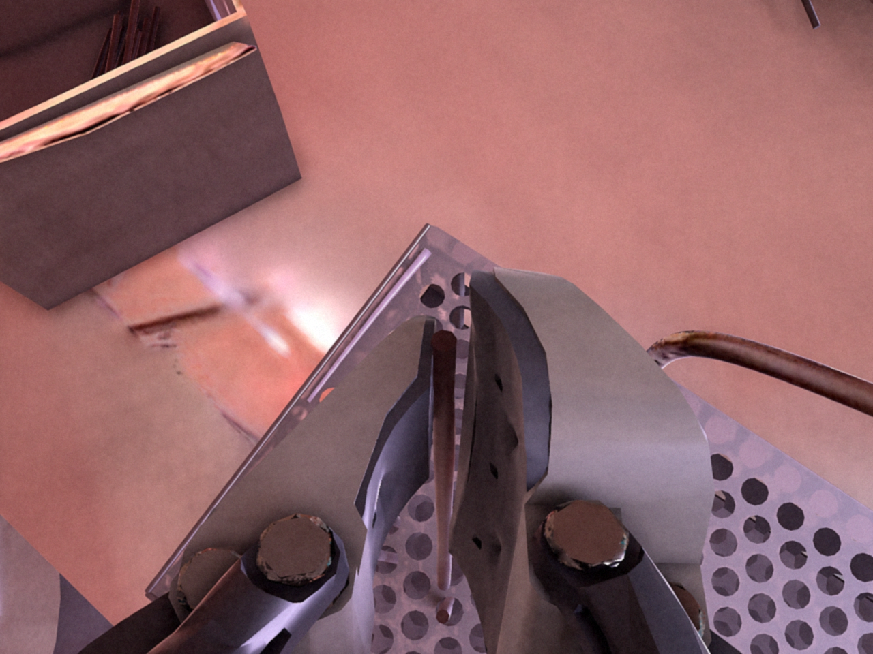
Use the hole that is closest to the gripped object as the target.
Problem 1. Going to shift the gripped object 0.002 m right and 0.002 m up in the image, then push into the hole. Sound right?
No. Swing the gripped object's back end 18 degrees down in the image, pivoting on its leading end. Then make that move, and guide it straight in.

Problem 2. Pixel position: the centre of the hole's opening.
(451, 571)

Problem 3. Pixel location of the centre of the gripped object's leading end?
(443, 584)

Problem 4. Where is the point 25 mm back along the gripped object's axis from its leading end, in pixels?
(443, 553)

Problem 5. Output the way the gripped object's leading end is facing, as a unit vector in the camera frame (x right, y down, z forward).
[0.01, 0.55, 0.83]

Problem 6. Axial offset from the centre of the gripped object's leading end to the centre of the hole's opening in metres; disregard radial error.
Hard to tell when looking along the axis: roughly 0.016 to 0.042 m. A look from the side would settle it.

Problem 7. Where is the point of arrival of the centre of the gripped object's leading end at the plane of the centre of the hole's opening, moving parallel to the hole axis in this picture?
(445, 580)

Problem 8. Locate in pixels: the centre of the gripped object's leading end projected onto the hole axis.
(450, 574)

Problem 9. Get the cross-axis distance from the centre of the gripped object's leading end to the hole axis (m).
0.003
